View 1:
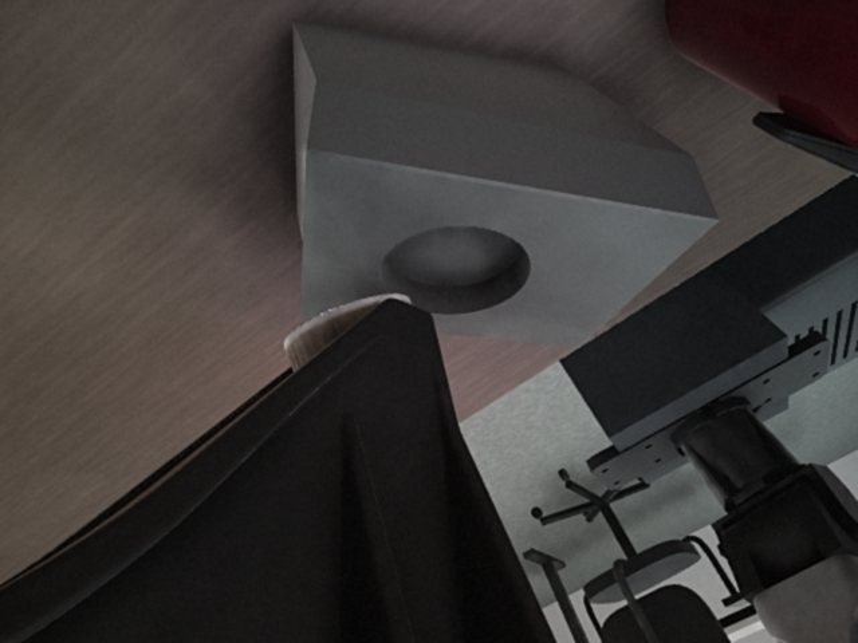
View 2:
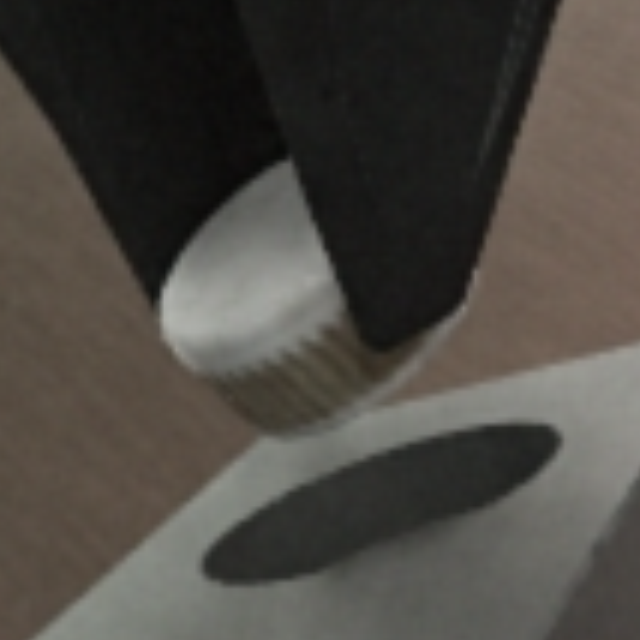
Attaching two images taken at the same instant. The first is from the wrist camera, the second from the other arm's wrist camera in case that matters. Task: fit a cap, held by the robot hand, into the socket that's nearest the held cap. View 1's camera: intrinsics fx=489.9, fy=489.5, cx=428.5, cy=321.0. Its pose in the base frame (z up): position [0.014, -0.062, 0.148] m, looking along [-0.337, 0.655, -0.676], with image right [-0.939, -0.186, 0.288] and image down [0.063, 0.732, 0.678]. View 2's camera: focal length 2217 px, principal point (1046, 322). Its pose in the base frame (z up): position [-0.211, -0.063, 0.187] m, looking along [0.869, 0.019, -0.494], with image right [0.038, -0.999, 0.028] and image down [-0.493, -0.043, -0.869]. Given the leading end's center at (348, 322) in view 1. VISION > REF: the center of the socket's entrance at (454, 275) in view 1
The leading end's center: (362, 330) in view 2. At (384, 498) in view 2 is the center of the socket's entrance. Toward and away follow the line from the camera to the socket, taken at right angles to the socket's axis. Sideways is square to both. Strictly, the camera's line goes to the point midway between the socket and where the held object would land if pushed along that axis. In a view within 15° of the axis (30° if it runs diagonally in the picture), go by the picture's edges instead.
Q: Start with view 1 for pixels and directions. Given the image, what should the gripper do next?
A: Tilt the cap's rear end 22 degrees to the left and 17 degrees nearer to the camera, pivoting on its leading end. Shift the cap 25 mm to the right and 3 mm nearer to the camera. Then slide it straight in.
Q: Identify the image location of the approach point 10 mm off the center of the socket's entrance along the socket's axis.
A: (456, 311)
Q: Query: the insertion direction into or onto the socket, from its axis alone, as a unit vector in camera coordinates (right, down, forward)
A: [-0.02, -0.87, 0.50]
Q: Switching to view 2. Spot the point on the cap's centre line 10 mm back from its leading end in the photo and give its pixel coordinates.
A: (301, 269)
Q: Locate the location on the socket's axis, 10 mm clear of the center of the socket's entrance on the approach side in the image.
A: (347, 405)
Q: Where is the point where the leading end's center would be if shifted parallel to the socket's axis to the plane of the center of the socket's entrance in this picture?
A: (399, 429)
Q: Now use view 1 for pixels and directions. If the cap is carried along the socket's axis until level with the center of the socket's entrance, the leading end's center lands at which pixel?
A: (351, 281)
